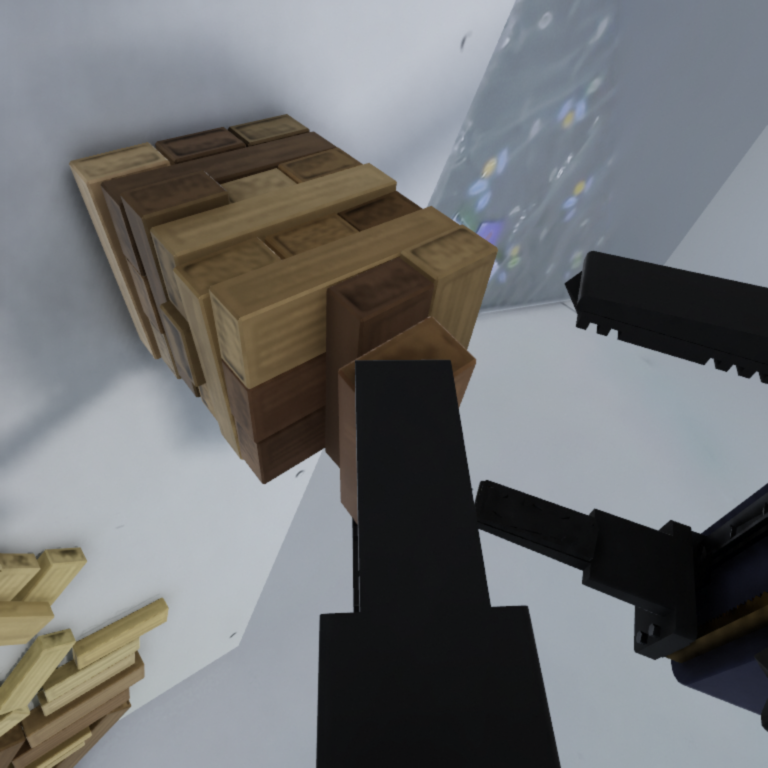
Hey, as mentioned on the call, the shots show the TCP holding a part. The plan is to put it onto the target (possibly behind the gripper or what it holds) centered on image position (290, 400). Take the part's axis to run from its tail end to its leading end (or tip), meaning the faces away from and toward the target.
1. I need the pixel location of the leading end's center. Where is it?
[376, 425]

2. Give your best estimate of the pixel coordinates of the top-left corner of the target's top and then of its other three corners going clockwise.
[247, 391], [326, 352], [325, 406], [256, 446]

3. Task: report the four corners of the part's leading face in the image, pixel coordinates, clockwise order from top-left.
[335, 368], [431, 313], [399, 458], [339, 500]

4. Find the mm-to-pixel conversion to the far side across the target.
2.1

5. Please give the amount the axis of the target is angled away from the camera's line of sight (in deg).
57°

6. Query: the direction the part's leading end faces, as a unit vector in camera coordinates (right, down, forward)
[-0.61, -0.69, 0.39]

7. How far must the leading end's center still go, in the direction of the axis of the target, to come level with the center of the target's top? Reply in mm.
23.0 mm

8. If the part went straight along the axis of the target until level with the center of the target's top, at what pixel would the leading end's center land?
[319, 366]

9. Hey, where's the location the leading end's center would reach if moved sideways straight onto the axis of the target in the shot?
[344, 461]

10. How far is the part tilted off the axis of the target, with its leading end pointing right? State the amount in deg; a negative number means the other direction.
+4

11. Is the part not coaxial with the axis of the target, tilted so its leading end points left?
no

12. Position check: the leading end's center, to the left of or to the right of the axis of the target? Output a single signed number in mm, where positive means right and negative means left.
+11.2

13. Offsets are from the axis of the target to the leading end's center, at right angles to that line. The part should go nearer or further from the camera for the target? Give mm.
Further, 2.6 mm.

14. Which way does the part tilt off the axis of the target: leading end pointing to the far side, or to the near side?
near side

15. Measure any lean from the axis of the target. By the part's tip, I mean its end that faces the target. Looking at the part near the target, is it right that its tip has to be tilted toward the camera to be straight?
No

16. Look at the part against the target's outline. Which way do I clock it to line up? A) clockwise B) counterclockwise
A

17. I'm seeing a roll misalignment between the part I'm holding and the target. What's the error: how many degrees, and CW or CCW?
7° CCW
